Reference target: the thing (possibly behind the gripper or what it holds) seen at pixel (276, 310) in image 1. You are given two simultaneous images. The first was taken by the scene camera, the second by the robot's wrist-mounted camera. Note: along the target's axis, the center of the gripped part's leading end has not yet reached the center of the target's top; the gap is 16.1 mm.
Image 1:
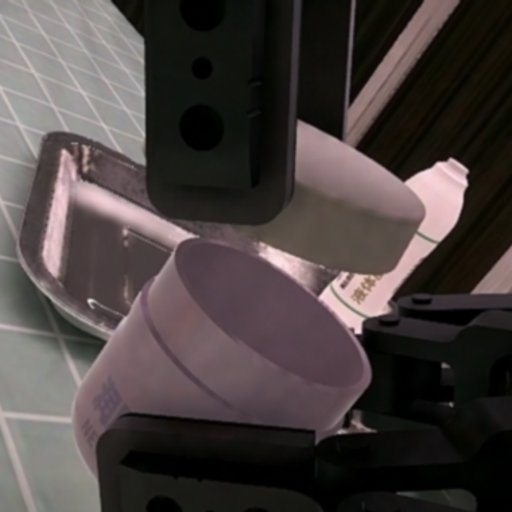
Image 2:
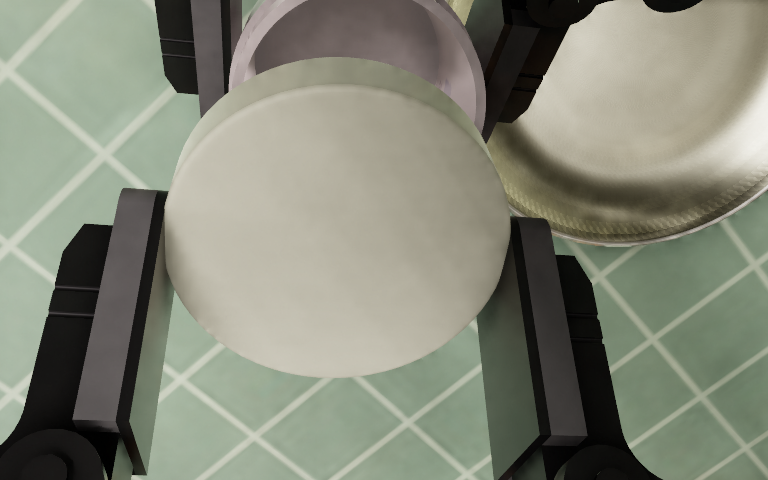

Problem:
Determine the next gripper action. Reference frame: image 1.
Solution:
Swing the gripped part's tail end 8° to the right, pivoting on its leading end. Move the gripped part 13 mm to the right and 4 mm nearer to the camera. Then slide it straight on.
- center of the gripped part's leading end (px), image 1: (271, 200)
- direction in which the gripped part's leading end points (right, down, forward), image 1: [-0.41, 0.82, 0.40]
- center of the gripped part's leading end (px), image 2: (337, 212)
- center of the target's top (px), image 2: (360, 111)
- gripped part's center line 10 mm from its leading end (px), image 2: (339, 245)
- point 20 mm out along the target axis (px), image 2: (369, 146)
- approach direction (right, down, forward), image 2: [-0.10, -0.42, 0.90]
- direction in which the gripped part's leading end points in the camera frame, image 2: [-0.08, -0.54, 0.84]
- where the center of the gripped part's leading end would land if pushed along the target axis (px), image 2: (333, 177)
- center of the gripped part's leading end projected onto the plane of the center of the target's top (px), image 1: (227, 266)
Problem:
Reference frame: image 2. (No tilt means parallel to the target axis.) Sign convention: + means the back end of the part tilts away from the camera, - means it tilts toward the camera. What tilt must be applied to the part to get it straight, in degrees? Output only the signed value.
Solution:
-8
